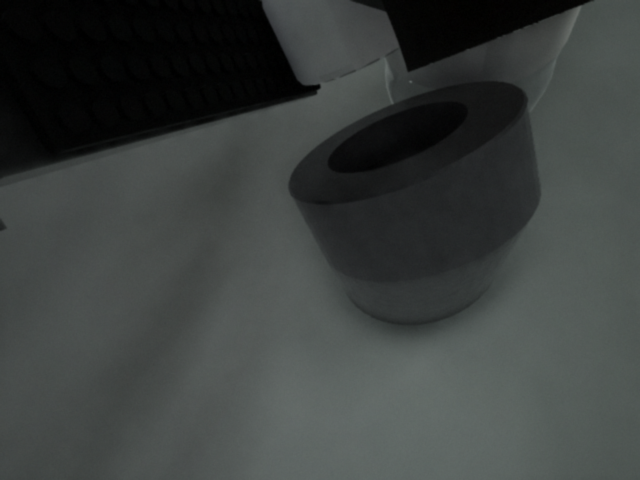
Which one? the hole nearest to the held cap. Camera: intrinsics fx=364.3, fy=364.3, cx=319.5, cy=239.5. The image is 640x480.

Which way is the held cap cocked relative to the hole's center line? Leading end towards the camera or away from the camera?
away
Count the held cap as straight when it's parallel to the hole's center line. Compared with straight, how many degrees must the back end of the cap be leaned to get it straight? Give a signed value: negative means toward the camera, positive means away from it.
+3°
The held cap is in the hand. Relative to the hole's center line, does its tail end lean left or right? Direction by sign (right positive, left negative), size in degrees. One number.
-1
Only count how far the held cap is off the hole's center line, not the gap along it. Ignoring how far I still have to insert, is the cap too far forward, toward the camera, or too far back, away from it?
It's too far forward.
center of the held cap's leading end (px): (367, 51)
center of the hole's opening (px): (392, 135)
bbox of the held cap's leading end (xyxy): [301, 14, 441, 88]
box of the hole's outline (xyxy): [327, 101, 467, 173]
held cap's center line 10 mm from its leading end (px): (349, 3)
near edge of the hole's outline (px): (401, 160)
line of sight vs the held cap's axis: 81°
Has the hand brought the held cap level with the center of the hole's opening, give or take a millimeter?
no
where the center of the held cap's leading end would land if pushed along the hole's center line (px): (396, 137)
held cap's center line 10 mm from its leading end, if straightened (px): (350, 3)
